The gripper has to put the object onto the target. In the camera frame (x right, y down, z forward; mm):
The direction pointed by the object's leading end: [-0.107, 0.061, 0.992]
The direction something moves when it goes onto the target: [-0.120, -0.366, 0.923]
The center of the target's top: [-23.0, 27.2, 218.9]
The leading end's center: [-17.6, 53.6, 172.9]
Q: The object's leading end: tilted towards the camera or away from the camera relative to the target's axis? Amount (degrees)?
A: 25° away

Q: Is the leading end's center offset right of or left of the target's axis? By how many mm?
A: 0.9 mm left

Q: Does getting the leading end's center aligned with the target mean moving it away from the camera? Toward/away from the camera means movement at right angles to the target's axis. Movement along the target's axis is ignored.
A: no
